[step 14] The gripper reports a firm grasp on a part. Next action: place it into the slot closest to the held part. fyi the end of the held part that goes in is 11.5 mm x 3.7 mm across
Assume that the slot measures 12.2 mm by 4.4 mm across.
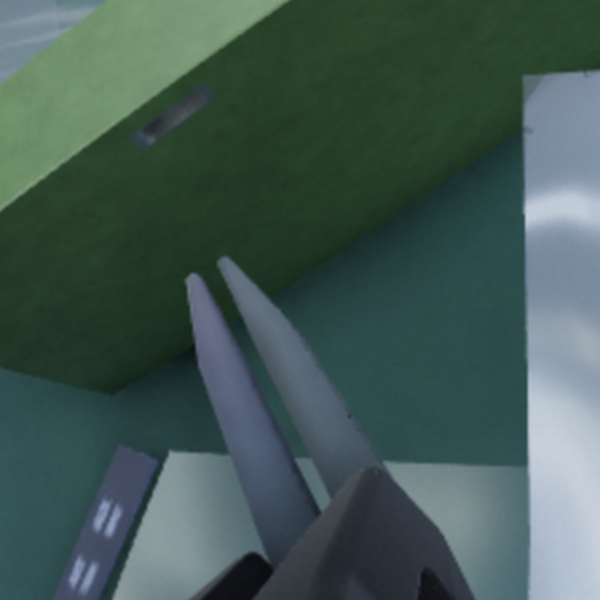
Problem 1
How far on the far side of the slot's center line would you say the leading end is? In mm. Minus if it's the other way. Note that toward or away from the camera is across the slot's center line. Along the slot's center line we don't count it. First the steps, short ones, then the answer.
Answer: Leading end at [206, 264], slot at [173, 117]
Gap along the axis ≈ 24.7 mm
Pushed straight in, it lands at [145, 144]
Its miss has a component of 10.6 px farther from the camera
Scale that way ≈ 3.69 px/mm
Offset = 10.6 / 3.69 = 2.9 mm
Final answer: 2.9
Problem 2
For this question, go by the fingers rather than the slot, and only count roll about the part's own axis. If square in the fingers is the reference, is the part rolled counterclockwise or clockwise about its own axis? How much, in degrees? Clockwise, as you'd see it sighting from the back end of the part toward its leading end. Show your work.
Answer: Across its leading end, its midline runs from [186, 277] to [226, 251]
Square in the fingers, that would run from [189, 278] to [223, 249]
So it's rolled about 12° clockwise
Final answer: 12° clockwise
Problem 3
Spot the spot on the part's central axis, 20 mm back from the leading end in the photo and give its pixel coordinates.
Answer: [263, 379]
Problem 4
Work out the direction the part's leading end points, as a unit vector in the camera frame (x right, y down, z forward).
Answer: [-0.36, -0.75, 0.56]
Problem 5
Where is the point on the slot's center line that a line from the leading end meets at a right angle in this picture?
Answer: [238, 237]
